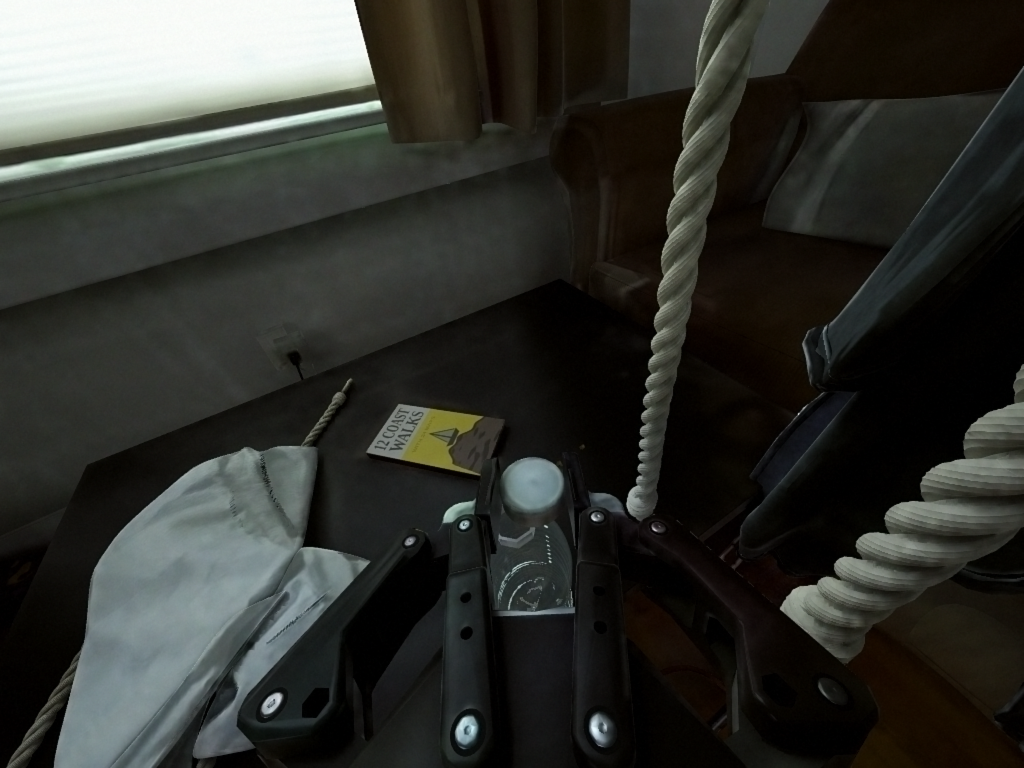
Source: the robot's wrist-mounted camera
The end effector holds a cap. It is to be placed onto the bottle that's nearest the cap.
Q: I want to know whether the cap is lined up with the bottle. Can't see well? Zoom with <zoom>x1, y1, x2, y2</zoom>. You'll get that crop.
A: <zoom>440, 420, 630, 610</zoom>
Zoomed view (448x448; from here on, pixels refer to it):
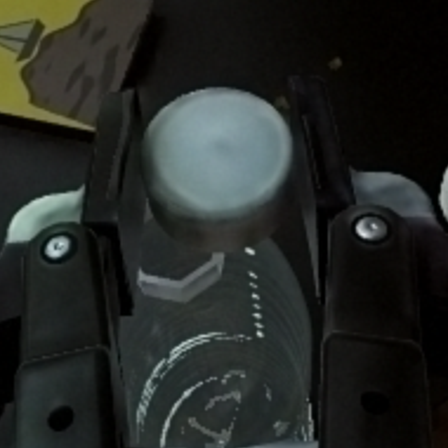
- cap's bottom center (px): (220, 182)
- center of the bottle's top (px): (171, 233)
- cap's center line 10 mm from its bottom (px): (215, 152)
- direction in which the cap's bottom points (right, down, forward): [0.13, 0.77, 0.63]
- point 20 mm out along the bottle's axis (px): (160, 190)
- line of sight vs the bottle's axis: 25 deg
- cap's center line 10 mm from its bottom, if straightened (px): (216, 156)
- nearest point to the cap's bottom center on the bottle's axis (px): (155, 170)
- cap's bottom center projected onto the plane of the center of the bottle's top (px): (230, 244)

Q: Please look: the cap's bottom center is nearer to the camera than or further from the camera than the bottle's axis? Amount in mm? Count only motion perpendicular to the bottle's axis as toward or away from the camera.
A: nearer, 5.4 mm

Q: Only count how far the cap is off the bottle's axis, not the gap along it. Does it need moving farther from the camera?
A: Yes.

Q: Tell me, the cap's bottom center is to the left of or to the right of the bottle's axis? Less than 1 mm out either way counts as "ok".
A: right

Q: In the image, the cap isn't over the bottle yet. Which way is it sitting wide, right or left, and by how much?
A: Right, 12.2 mm

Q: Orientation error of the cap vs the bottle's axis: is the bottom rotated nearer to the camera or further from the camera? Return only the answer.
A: nearer

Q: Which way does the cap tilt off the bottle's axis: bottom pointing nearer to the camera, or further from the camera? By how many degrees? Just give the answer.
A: nearer, 4 deg
